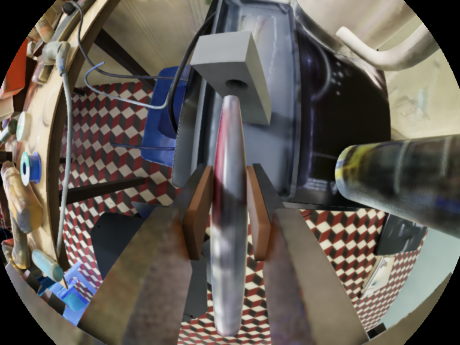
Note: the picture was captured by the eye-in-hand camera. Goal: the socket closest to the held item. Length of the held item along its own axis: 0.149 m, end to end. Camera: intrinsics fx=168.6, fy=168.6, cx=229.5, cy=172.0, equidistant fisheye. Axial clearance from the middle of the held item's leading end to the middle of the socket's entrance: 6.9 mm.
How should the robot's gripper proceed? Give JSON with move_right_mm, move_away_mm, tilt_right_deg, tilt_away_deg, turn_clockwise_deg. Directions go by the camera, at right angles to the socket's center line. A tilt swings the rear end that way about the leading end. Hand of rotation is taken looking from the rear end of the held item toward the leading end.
{"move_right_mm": 1.5, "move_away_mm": -2.9, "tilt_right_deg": -9, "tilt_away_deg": 3, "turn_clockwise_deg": 0}
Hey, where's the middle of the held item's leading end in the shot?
(231, 98)
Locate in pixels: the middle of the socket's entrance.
(236, 85)
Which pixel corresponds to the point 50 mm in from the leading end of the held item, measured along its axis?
(229, 196)
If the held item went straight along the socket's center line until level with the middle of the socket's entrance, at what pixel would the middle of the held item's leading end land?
(233, 86)
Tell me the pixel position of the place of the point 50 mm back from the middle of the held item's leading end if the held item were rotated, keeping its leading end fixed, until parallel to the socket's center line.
(213, 194)
